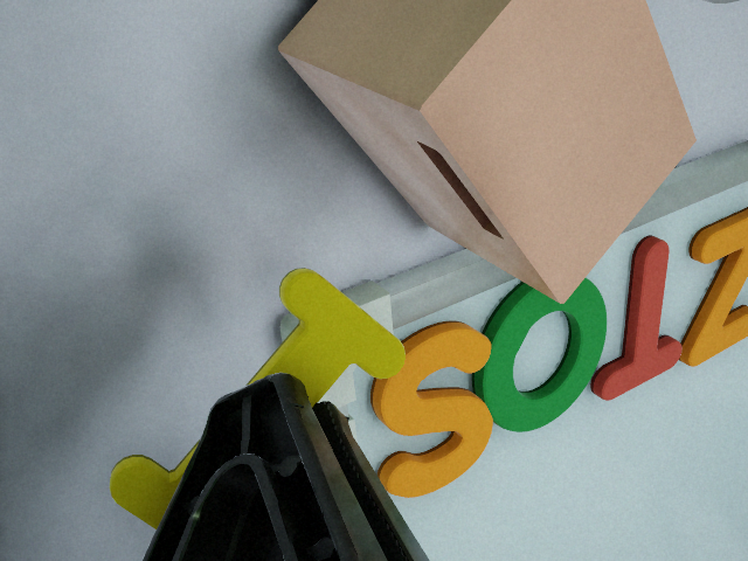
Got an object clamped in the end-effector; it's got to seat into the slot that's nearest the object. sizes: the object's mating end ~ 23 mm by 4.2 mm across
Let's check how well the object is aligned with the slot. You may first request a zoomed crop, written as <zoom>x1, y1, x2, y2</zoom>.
<zoom>230, 70, 600, 440</zoom>
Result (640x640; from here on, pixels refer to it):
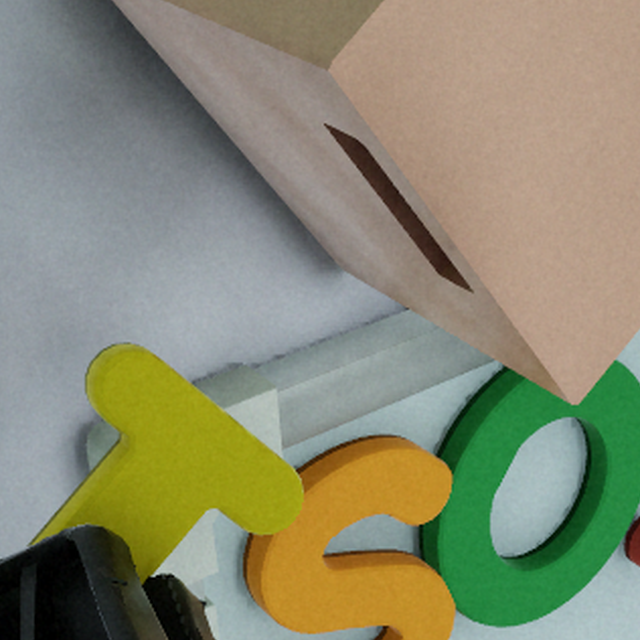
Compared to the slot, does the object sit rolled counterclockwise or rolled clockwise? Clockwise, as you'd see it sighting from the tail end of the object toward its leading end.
counterclockwise
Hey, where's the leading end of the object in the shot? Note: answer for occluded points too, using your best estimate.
(225, 409)
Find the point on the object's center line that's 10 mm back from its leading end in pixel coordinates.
(152, 496)
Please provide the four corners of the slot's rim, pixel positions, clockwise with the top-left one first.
(322, 122), (361, 140), (476, 295), (439, 275)
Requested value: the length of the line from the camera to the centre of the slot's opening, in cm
12.4 cm
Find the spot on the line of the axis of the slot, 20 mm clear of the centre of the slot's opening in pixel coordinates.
(260, 384)
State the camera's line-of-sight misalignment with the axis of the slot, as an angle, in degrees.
77
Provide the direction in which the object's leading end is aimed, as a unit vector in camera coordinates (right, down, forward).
[0.64, -0.76, 0.07]
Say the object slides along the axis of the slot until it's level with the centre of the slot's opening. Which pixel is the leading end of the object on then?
(395, 207)
